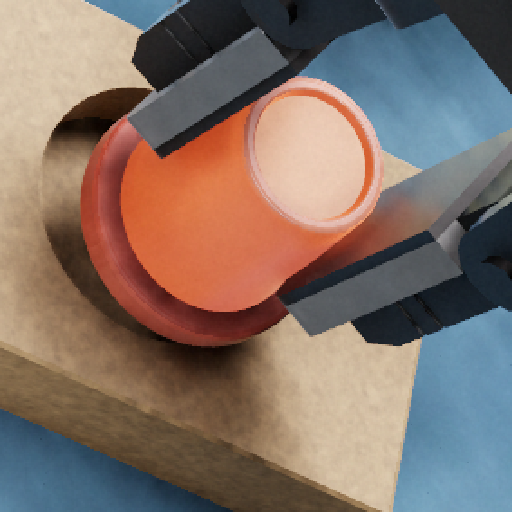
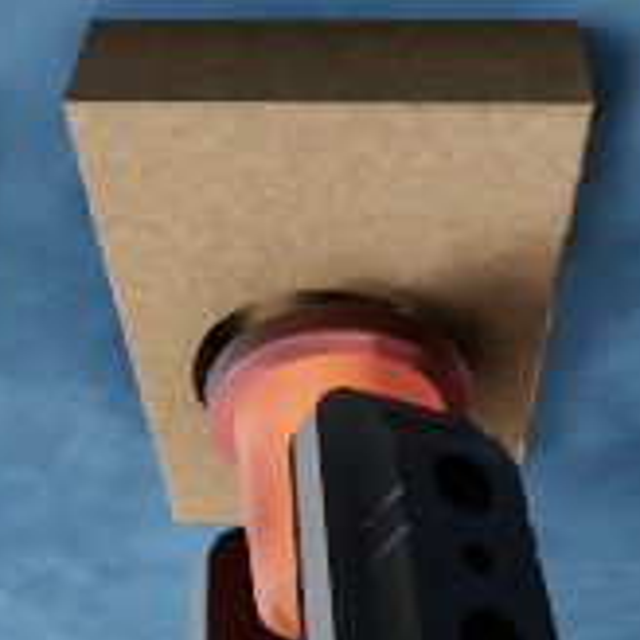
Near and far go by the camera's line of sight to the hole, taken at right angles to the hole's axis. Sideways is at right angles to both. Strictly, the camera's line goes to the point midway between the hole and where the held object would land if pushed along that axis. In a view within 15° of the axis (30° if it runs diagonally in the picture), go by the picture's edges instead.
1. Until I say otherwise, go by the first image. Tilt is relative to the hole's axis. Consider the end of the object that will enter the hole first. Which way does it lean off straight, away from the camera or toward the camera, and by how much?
Away from the camera, 5°
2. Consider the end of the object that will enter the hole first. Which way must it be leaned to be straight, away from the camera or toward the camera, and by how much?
Toward the camera, 5°
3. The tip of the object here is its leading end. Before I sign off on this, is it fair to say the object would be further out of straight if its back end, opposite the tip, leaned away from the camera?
No
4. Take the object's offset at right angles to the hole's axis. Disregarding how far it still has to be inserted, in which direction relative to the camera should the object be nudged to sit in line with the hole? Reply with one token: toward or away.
toward
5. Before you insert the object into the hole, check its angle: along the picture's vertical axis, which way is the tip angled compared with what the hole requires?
Up
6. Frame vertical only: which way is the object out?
Toward the bottom
